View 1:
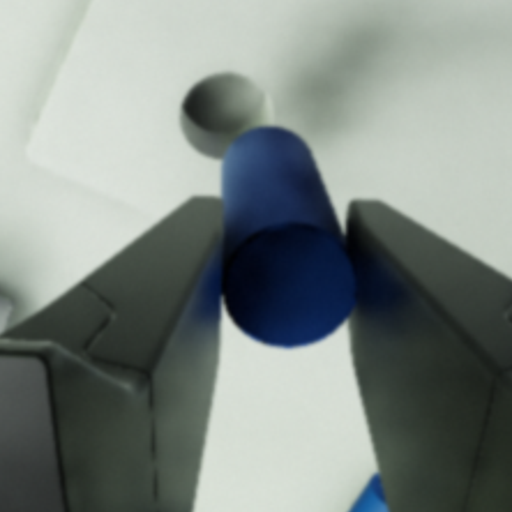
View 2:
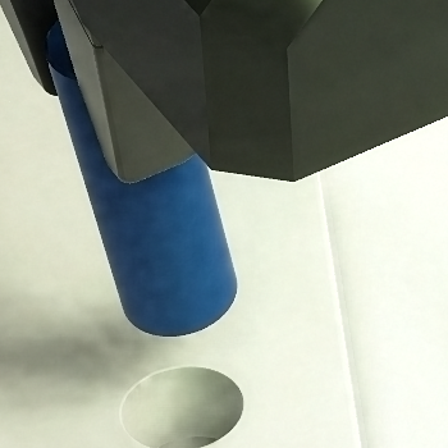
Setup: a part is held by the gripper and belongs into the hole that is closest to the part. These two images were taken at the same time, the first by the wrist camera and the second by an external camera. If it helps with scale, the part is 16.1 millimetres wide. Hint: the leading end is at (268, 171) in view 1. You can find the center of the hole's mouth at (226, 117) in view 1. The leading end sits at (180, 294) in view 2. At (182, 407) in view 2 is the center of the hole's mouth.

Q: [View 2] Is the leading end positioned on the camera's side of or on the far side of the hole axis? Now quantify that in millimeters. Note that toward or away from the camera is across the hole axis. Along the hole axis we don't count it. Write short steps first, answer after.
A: View 2: leading end at (180, 294), hole at (182, 407)
View 1: leading end at (268, 171), hole at (226, 117)
Let g be the gap along the axis, d the offset away from view 2's camera, and s the offset to the right in view 2
s ≈ 1.9 mm
In view 2 it looks 15.3 mm out along the axis: 0.73 g + 0.68 d = 15.3
In view 1 it looks 5.3 mm across the axis (right is positive): 0.83 d - 0.56 s = 5.3
Solving: g = 13.8 mm, d = 7.7 mm
So: 7.7 mm to the far side

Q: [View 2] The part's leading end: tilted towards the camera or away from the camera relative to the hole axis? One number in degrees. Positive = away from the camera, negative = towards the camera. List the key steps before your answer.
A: Leading end at (180, 294)
20 mm back along its center line: (151, 194)
If it were straight, that would be at (164, 181)
The difference has a component of 9.4 px towards the camera
At about 4.72 px/mm, that's 9.4 / 4.72 = 2.0 mm
Its tail end leans asin(2.0 / 20) = 6° that way, so its leading end points away from the camera
So: 6

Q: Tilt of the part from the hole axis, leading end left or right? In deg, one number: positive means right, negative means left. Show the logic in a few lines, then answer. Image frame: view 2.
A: Leading end at (180, 294)
20 mm back along its center line: (151, 194)
If it were straight, that would be at (164, 181)
The difference has a component of 14.1 px left
At about 7.56 px/mm, that's 14.1 / 7.56 = 1.9 mm
Its tail end leans asin(1.9 / 20) = 5° that way, so its leading end points right
So: 5

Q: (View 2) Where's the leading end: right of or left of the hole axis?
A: right
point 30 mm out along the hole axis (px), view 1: (238, 185)
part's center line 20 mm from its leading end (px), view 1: (275, 208)
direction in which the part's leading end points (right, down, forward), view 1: [-0.05, -0.27, 0.96]
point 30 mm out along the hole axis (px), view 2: (158, 241)
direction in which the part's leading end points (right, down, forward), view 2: [0.14, 0.68, 0.72]
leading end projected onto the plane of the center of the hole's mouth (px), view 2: (190, 368)
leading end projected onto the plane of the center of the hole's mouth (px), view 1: (260, 141)

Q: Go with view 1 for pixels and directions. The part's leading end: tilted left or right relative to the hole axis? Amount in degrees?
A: 1° right
